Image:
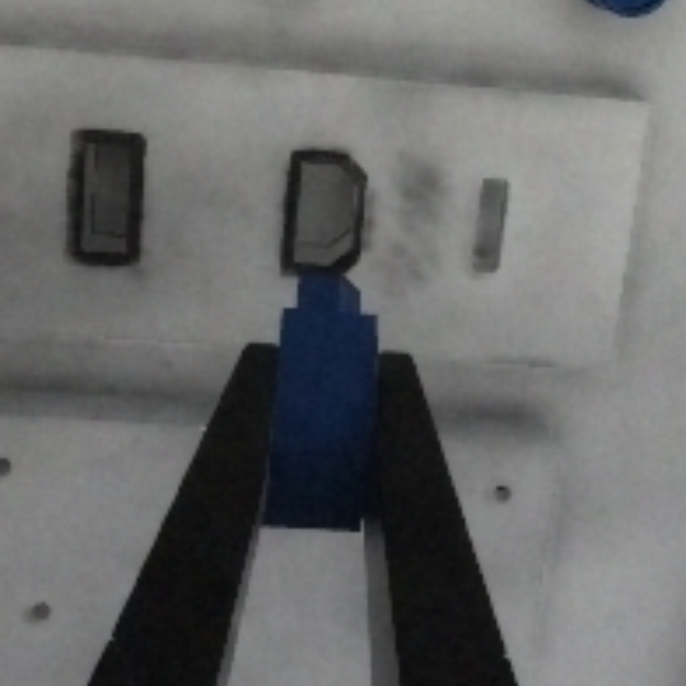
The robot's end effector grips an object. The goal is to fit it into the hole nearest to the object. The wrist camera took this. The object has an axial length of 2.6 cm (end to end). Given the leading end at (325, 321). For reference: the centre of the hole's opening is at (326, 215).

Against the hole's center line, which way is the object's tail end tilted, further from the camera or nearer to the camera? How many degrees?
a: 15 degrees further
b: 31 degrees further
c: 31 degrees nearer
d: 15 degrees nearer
a
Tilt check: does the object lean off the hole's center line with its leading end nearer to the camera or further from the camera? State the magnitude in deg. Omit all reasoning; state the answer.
nearer, 15 degrees
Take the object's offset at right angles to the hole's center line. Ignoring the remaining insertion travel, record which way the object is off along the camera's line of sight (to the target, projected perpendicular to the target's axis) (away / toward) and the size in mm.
Away, 3 mm
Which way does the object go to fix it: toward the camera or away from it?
Toward the camera, 3 mm.
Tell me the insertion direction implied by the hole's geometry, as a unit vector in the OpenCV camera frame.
[-0.07, -0.22, 0.97]
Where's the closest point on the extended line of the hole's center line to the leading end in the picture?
(326, 302)
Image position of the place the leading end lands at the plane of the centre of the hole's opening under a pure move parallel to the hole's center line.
(325, 231)
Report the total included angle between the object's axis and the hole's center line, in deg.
16 degrees
